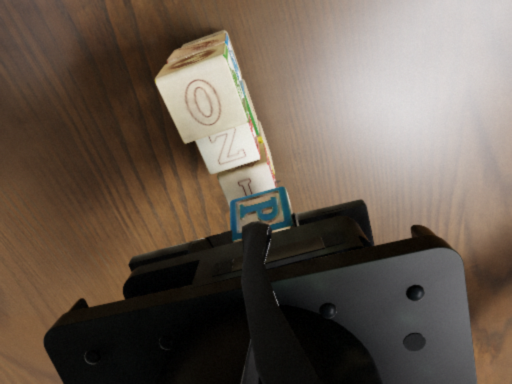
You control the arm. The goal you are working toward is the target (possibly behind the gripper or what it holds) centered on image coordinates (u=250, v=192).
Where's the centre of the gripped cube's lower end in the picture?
(264, 212)

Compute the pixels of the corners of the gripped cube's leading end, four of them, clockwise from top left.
(229, 199), (284, 184), (296, 224), (246, 237)

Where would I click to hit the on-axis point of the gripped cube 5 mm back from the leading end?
(265, 219)

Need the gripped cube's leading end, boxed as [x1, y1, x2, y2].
[229, 184, 296, 237]

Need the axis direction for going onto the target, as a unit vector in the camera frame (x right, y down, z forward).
[-0.06, -0.52, 0.85]

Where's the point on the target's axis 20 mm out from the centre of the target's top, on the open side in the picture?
(251, 211)

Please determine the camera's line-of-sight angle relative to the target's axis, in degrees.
31°

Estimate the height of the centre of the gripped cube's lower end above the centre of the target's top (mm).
19.7 mm

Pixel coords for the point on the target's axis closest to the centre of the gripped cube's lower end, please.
(251, 211)

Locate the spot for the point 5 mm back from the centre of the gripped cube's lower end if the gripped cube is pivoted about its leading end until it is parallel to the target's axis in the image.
(265, 218)

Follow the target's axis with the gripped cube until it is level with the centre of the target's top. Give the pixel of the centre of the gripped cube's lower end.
(261, 193)

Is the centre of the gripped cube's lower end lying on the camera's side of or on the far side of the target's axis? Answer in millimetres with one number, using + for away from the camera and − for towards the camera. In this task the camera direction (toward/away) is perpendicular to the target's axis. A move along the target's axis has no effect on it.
+2.0

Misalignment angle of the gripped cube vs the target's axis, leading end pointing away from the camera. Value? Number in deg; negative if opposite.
-8

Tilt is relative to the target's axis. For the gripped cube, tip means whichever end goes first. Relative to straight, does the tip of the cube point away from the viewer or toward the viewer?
toward

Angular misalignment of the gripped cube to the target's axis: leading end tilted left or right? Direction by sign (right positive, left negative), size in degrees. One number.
0

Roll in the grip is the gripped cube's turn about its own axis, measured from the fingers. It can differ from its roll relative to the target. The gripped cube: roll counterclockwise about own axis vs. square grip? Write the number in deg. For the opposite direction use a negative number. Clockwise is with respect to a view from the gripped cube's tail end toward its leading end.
+2

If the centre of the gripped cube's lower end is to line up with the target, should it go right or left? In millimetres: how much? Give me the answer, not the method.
left, 6.8 mm

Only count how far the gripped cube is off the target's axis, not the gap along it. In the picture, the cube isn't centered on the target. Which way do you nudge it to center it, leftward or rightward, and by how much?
Leftward, 6.8 mm
